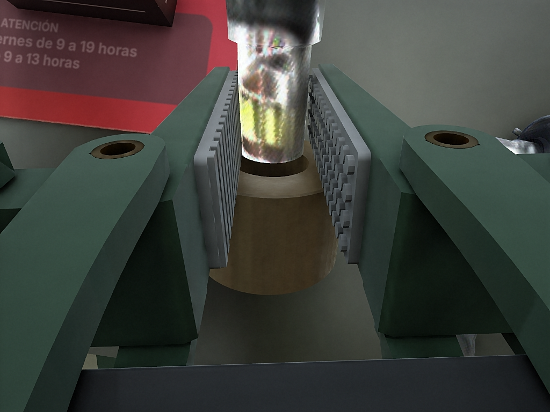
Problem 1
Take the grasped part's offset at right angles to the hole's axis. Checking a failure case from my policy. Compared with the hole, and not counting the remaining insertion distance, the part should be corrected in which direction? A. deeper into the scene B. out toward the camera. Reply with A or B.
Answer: A

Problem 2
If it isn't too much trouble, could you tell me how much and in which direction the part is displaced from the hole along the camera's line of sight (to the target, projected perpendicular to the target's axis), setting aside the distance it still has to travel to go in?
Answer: 6 mm toward the camera
